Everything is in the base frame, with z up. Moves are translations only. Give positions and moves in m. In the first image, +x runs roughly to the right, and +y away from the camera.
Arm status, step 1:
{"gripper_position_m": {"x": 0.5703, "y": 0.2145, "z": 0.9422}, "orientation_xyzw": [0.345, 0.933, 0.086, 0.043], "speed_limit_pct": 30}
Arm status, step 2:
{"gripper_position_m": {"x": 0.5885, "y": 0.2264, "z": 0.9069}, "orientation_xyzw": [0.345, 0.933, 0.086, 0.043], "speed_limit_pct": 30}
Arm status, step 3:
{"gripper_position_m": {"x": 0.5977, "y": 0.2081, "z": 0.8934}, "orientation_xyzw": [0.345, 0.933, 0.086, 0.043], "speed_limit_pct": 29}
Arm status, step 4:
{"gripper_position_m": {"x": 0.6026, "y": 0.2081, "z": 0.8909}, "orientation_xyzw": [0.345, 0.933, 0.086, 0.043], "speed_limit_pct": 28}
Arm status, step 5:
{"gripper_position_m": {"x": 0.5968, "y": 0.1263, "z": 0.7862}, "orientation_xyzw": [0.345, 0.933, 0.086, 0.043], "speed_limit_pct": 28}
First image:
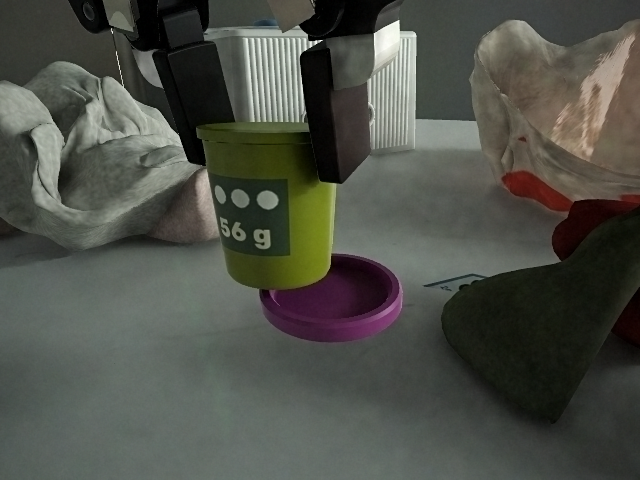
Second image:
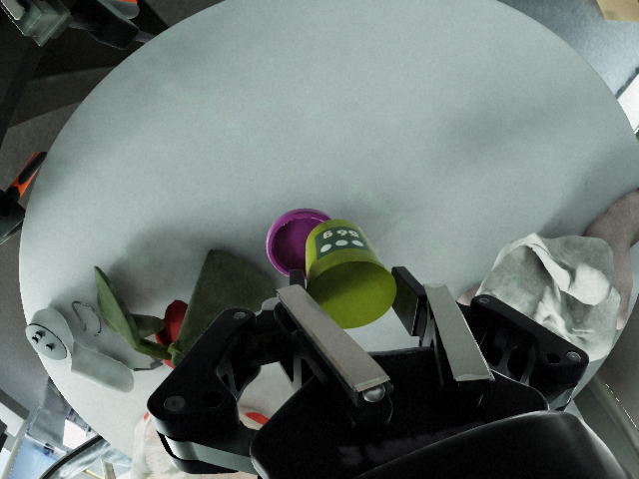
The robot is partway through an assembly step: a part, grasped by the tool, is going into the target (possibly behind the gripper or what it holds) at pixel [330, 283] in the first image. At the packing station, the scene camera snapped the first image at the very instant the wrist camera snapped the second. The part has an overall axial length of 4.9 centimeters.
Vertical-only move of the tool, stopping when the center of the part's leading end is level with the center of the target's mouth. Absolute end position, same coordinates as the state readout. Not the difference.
{"x": 0.5968, "y": 0.1263, "z": 0.7825}

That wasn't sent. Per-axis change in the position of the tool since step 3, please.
{"x": -0.0009, "y": -0.0818, "z": -0.1072}
